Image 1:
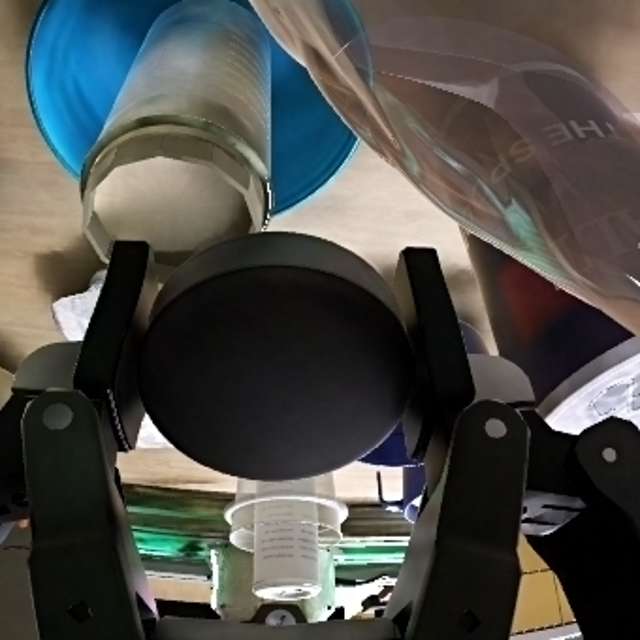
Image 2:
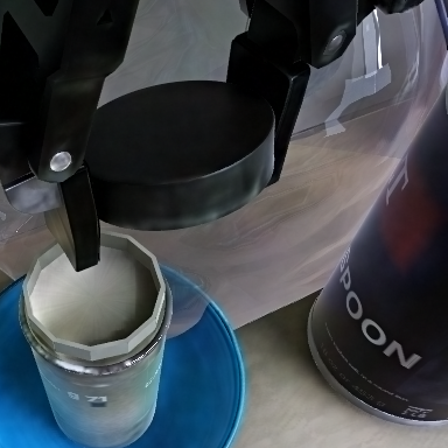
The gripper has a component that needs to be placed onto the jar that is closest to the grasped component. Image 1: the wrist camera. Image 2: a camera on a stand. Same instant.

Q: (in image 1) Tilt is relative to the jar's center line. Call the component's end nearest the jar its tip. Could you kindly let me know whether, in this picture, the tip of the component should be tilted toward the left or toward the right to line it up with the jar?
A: The tip should be tilted toward the left.

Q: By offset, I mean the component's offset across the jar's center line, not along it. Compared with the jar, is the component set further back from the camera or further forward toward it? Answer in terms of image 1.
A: Further forward

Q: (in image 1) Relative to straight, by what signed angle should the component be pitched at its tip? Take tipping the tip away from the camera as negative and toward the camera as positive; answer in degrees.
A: +18°

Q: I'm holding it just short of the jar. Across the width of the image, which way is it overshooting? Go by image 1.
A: To the right.

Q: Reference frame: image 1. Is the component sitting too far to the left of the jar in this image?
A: No
